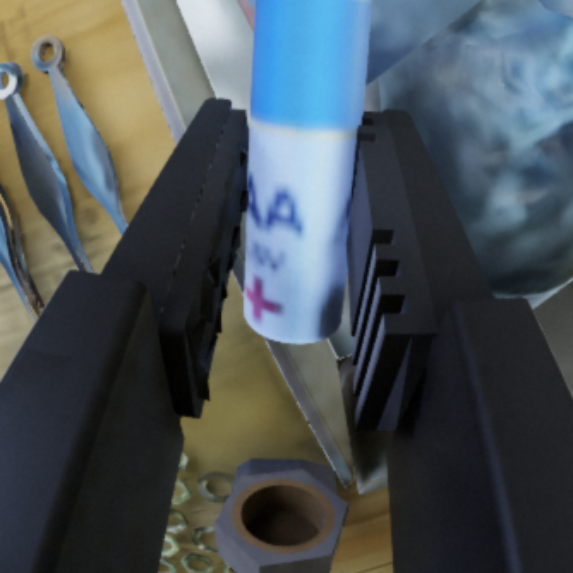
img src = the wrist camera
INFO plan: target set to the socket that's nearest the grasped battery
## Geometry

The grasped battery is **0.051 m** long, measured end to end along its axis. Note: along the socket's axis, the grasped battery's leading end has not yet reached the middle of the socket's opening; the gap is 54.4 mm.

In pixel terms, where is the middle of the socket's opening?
[283, 514]
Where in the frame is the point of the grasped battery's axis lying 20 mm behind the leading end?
[300, 202]
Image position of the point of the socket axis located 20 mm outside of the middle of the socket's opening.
[286, 463]
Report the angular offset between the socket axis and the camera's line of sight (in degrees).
32°
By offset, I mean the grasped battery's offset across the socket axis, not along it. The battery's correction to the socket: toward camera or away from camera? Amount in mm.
Toward camera, 1.8 mm.
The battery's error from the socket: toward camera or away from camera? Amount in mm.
Away from camera, 1.8 mm.
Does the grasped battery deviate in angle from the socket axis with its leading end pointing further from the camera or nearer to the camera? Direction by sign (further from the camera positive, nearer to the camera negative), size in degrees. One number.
-1
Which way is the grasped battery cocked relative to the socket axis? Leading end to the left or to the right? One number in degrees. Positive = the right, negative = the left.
-1
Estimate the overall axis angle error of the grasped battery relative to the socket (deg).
1°
